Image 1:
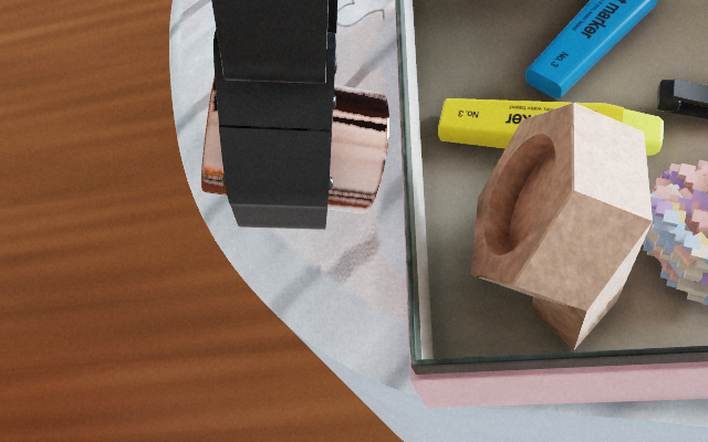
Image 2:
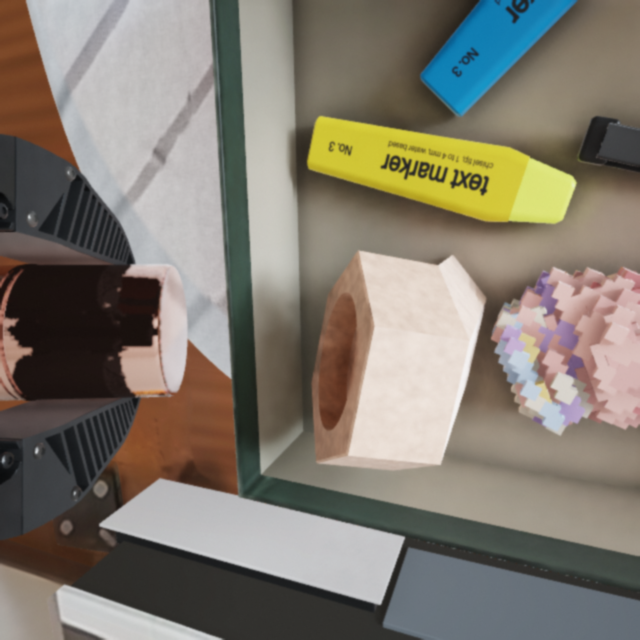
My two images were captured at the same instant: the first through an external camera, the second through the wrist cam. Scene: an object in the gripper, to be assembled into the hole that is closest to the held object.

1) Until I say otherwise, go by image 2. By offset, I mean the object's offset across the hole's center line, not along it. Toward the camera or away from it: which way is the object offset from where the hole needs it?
Away
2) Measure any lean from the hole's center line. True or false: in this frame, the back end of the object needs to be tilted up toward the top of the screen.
True
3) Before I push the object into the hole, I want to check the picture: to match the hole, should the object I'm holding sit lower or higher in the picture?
lower
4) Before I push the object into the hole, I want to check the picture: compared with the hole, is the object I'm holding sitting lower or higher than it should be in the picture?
higher
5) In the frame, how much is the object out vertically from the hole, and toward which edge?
2.5 mm, toward the top edge
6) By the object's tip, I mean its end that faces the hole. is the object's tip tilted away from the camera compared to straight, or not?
no
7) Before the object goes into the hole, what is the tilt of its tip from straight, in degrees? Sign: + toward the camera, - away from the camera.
+7.7°
